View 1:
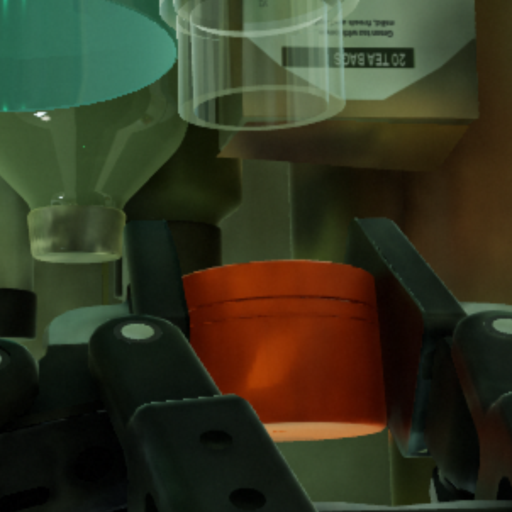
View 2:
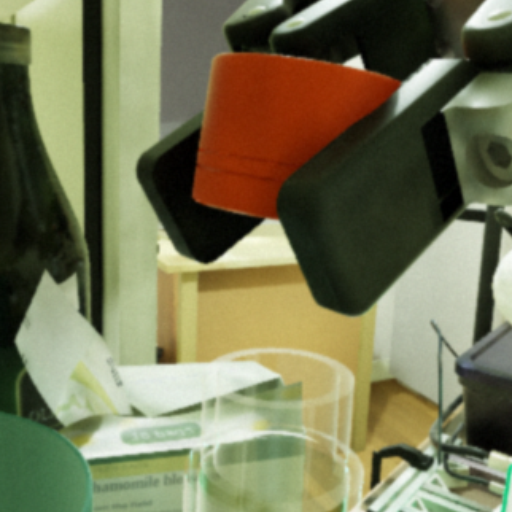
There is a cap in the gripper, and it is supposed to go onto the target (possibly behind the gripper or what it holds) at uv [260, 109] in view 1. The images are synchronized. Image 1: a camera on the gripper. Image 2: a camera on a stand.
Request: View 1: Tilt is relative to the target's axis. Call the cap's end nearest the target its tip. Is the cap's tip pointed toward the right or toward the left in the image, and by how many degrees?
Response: Toward the left, 2°

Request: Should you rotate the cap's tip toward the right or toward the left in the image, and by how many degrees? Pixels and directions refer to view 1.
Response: Toward the right, 2°

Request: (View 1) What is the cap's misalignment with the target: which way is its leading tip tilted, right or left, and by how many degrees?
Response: Left, 2 degrees

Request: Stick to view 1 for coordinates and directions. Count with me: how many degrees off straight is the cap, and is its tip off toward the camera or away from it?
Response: 7 degrees, away from the camera.

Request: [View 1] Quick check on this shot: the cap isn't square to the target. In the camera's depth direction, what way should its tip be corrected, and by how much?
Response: Toward the camera, 7°

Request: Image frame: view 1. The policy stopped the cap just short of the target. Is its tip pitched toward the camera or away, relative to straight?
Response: Its tip is pitched away from the camera.
